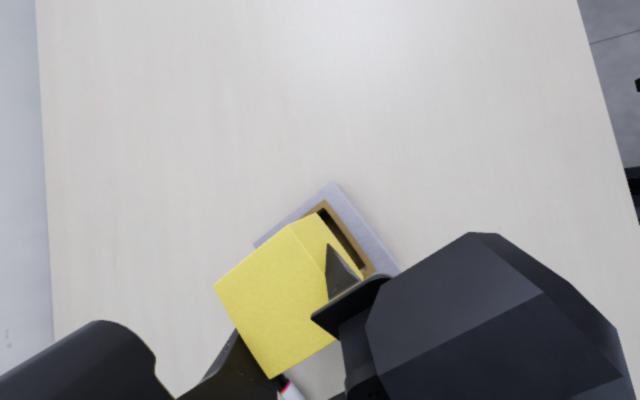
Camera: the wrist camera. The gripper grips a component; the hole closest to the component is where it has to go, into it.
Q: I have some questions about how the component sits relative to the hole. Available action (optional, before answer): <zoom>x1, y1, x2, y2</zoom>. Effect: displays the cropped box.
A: <zoom>230, 160, 430, 360</zoom>
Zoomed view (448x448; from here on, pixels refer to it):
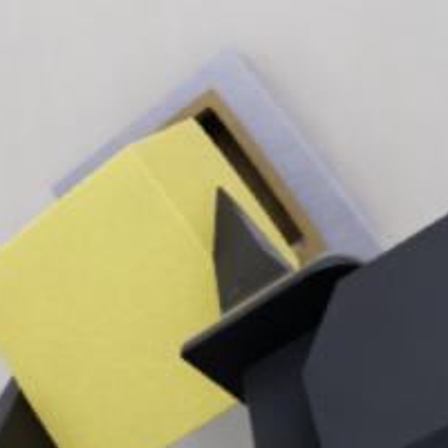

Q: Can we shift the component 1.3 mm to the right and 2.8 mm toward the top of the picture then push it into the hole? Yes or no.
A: No. Swing the component's tail end 2° to the left and 6° toward the top of the picture, pivoting on its leading end. Then make that move, and slide it straight in.
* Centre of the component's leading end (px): [178, 236]
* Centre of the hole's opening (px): [193, 219]
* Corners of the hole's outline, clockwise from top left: [89, 198], [210, 104], [312, 243], [176, 334]
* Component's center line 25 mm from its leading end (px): [155, 266]
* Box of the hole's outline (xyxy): [89, 104, 312, 334]
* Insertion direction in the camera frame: [0.26, 0.04, 0.96]
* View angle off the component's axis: 26°
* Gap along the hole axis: 14.8 mm
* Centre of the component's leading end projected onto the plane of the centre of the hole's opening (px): [190, 226]
